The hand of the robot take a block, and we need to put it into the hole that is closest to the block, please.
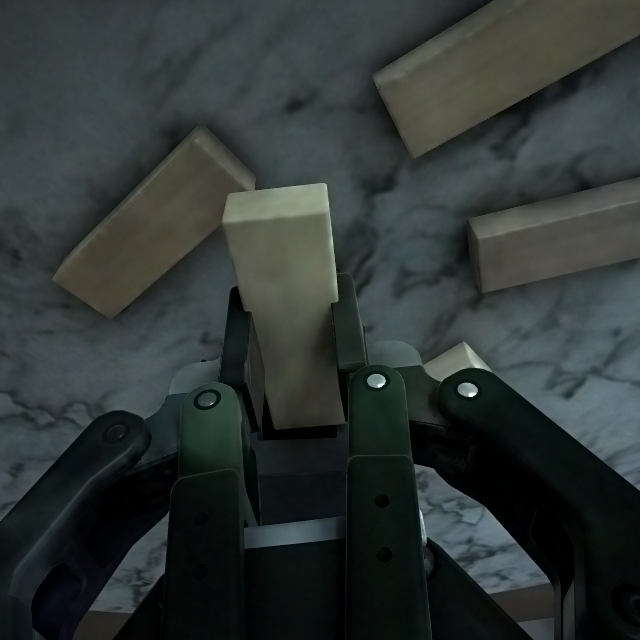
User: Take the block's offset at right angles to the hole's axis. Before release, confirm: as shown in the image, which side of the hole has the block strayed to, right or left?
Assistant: Right
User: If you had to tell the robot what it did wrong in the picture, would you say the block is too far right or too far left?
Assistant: I'd say it's too far right.
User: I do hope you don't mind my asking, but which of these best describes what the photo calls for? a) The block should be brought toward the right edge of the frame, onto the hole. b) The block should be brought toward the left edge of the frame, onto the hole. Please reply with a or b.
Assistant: b
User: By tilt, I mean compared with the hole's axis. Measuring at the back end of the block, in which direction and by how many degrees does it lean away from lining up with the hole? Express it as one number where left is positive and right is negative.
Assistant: +6°
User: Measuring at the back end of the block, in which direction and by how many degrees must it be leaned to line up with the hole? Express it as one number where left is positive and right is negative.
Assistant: -6°
